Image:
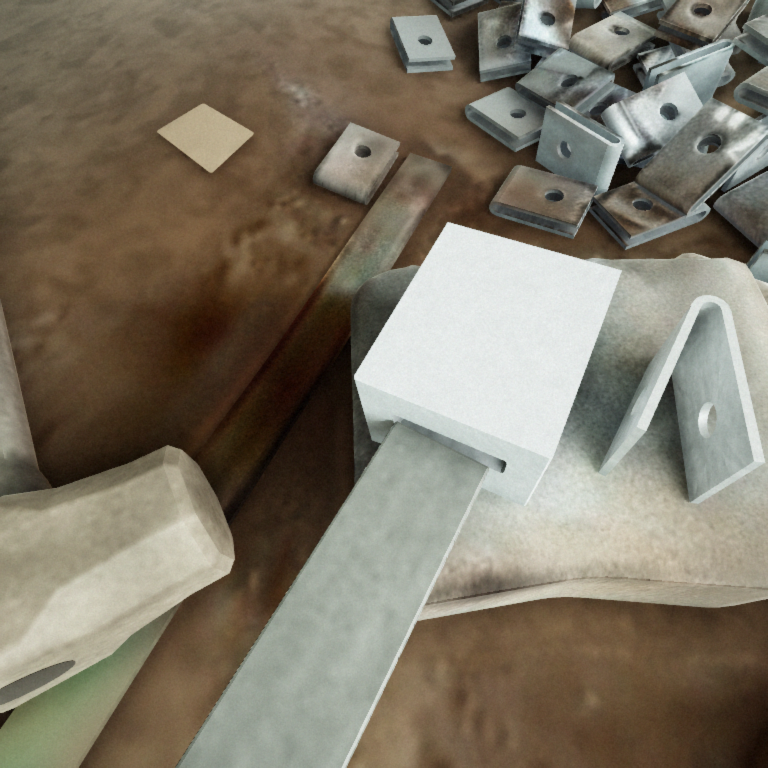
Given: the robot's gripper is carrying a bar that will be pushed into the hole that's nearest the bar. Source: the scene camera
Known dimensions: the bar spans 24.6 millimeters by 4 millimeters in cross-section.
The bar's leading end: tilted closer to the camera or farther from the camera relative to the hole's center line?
farther
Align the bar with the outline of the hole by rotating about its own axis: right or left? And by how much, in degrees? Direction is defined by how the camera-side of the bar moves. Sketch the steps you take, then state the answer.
Across its leading end, its midline runs from (395, 423) to (489, 470)
Matched to the hole, that would run from (395, 424) to (489, 468)
So it's rolled about 4° right
So: left, 4°
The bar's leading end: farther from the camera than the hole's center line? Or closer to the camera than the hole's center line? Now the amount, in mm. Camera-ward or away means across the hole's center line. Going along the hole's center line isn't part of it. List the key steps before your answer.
Leading end at (441, 446), hole at (447, 443)
Gap along the axis ≈ 0.7 mm
Pushed straight in, it lands at (442, 443)
Its miss has a component of 2.0 px farther from the camera
Scale that way ≈ 1.54 px/mm
Offset = 2.0 / 1.54 = 1.3 mm
So: farther, 1.3 mm
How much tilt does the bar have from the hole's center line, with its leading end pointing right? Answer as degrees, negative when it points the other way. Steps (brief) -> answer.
Leading end at (441, 446)
50 mm back along its center line: (324, 655)
If it were straight, that would be at (336, 662)
The difference has a component of 13.8 px left
At about 5.32 px/mm, that's 13.8 / 5.32 = 2.6 mm
Its tail end leans asin(2.6 / 50) = 3° that way, so its leading end points right
So: 3
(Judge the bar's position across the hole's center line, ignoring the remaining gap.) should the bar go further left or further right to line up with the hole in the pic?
further right
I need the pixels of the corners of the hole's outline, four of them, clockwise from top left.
(392, 413), (507, 462), (503, 474), (394, 427)
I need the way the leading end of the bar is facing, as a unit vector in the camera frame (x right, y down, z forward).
[0.49, -0.72, 0.49]
